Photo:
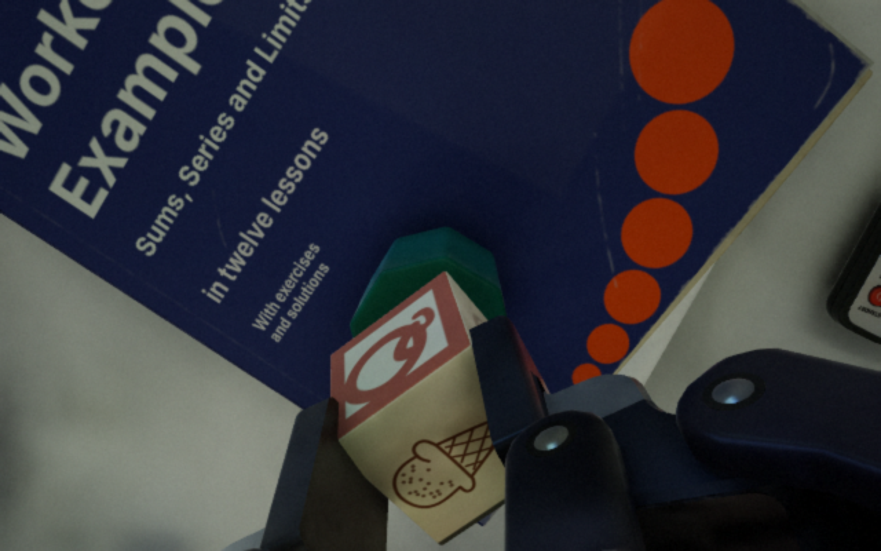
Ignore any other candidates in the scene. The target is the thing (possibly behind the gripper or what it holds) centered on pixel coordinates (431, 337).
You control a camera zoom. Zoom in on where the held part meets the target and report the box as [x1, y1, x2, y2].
[240, 100, 680, 540]
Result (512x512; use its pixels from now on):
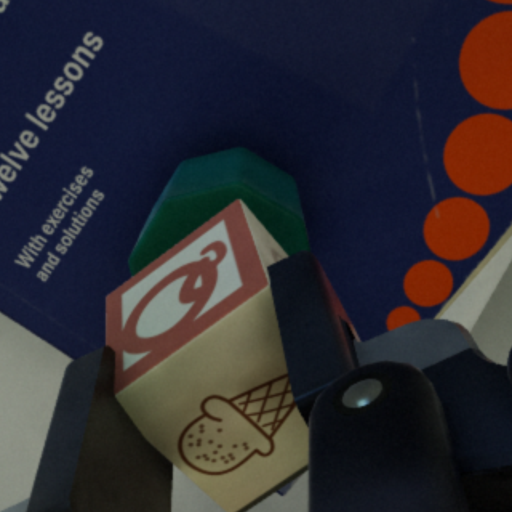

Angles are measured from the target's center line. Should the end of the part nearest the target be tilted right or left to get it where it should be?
right

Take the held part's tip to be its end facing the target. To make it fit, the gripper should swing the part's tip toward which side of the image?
Right

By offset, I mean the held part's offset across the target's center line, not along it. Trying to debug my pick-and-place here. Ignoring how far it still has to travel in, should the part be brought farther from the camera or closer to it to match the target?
Farther

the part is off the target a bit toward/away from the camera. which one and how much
toward, 4.4 mm

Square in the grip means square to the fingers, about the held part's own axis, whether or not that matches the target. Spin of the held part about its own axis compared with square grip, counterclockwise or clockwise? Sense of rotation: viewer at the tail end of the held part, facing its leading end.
counterclockwise

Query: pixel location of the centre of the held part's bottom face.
(225, 306)

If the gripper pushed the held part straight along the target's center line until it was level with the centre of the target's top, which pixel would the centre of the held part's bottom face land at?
(228, 256)

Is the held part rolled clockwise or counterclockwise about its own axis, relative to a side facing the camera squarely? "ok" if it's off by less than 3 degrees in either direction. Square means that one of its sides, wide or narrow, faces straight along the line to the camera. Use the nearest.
counterclockwise

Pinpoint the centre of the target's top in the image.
(222, 276)

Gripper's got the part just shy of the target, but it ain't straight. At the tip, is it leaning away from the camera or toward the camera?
Toward

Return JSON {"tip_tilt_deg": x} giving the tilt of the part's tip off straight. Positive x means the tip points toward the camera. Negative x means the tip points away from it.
{"tip_tilt_deg": 10}

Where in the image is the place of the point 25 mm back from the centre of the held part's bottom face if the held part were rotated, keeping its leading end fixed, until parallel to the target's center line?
(221, 369)

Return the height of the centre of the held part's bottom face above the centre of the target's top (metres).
0.0281 m

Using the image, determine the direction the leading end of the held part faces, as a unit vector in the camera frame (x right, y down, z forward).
[-0.14, -0.42, 0.90]
